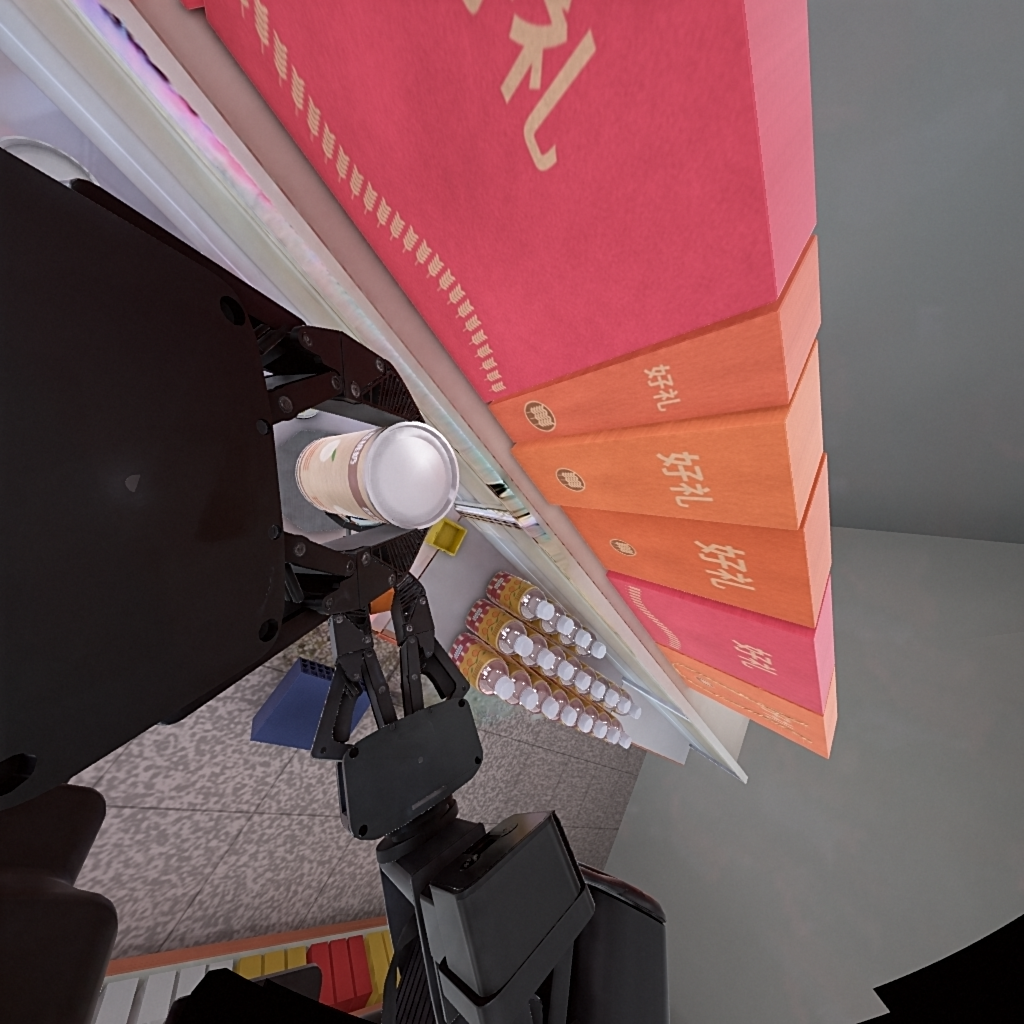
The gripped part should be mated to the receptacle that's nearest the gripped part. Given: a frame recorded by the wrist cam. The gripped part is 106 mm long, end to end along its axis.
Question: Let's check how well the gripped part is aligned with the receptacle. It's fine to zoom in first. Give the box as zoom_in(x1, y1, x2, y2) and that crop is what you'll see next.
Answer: zoom_in(210, 360, 480, 630)
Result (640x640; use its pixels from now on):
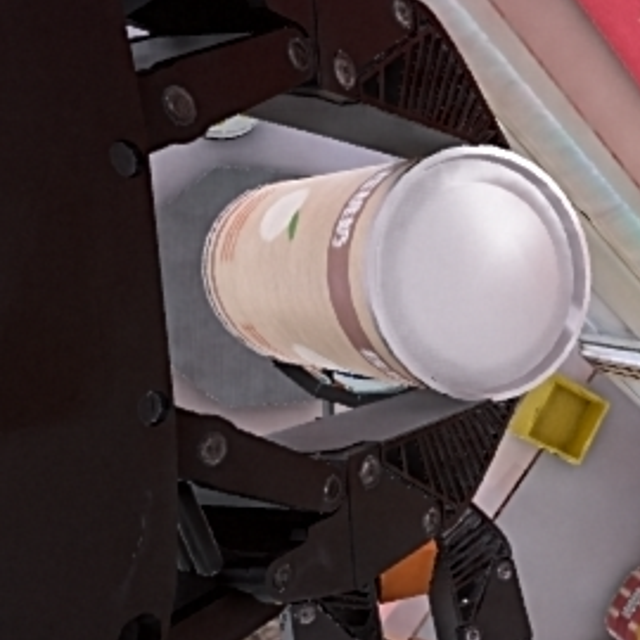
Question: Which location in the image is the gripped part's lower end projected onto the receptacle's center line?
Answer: (383, 304)
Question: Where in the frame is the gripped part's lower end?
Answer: (309, 273)
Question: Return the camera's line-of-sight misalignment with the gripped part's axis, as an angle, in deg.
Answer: 21.7°
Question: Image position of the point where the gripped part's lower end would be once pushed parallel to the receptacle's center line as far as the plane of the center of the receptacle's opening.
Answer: (305, 273)
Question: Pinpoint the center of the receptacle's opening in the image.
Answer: (377, 303)
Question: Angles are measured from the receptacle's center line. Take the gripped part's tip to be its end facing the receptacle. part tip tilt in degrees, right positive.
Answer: -13.6
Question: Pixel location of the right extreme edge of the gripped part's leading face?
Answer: (398, 273)
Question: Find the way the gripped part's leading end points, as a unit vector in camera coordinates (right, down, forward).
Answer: [-0.78, -0.08, 0.62]
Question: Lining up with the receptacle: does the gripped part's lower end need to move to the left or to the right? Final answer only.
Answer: Right
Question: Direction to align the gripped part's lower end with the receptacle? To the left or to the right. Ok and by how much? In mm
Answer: Right, 22.4 mm
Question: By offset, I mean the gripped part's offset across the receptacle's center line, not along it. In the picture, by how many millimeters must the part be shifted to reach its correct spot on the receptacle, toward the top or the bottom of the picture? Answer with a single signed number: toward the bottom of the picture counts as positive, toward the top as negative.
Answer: +10.8 mm
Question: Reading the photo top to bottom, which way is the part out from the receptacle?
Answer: Toward the top
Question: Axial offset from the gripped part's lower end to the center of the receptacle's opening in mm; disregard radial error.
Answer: Can't tell exactly from nearly end-on: about 0 to 16 mm. A look from the side would settle it.
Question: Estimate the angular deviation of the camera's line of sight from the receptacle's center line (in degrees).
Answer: 12.4°
